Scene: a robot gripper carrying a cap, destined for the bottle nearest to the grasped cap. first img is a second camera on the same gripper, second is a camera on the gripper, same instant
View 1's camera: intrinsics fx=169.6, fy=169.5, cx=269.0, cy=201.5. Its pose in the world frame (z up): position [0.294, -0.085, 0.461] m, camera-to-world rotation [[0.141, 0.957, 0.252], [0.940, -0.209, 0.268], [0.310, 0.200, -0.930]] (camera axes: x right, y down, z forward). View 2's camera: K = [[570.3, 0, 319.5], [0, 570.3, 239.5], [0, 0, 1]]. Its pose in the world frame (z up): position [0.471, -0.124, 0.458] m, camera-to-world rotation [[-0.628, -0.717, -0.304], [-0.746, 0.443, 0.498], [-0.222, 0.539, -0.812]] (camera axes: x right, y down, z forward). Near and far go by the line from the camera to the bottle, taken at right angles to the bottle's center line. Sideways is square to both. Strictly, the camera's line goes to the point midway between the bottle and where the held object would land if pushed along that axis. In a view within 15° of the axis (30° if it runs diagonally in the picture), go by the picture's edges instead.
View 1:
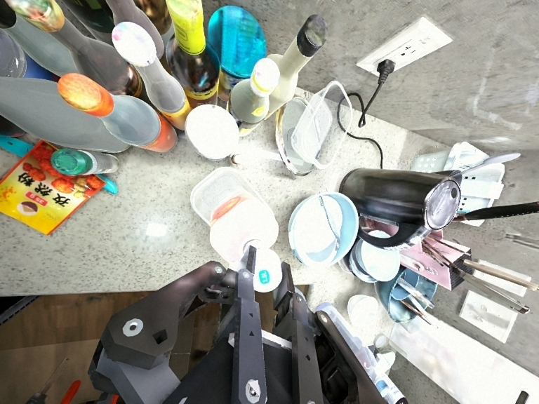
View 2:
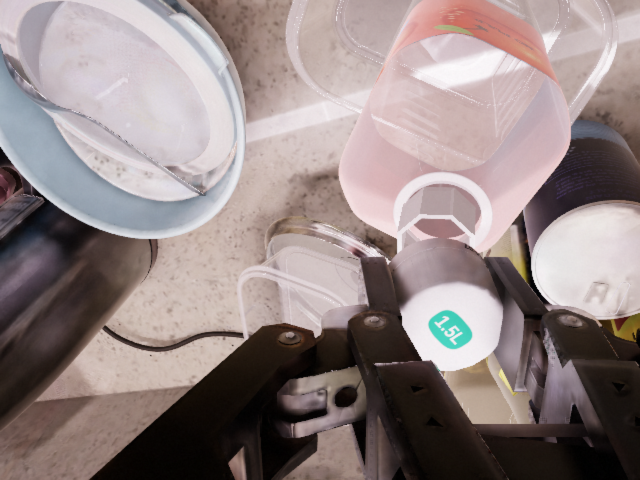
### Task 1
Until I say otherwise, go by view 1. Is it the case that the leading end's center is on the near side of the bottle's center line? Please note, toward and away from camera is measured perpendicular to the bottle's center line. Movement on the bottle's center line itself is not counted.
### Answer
Yes
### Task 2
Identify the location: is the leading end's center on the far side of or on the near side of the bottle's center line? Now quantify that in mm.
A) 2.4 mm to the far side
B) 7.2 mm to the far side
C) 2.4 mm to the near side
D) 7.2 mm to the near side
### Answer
C
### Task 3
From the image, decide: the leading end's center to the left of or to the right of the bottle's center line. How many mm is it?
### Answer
Right, 1.4 mm
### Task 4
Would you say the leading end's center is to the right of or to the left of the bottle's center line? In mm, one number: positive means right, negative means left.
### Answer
+1.4
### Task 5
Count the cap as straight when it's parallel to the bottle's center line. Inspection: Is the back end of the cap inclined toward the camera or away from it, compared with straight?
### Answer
The back end is inclined 7.5° toward the camera.
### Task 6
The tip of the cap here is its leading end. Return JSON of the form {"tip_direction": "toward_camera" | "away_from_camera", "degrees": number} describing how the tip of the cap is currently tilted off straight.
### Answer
{"tip_direction": "away_from_camera", "degrees": 7.5}
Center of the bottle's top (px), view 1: [258, 257]
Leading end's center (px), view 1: [263, 263]
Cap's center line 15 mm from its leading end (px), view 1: [263, 272]
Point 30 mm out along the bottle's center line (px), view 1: [267, 275]
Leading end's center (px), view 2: [434, 283]
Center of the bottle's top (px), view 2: [435, 247]
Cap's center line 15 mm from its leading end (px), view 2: [444, 313]
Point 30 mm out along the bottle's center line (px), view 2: [428, 308]
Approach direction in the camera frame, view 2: [0.22, -0.54, 0.81]
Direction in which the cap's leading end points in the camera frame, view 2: [0.00, -0.47, 0.88]
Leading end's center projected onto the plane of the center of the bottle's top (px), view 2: [437, 254]
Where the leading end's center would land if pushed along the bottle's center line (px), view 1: [259, 255]
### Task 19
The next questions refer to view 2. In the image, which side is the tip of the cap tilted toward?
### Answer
Left
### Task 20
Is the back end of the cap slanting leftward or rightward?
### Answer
It slants rightward.
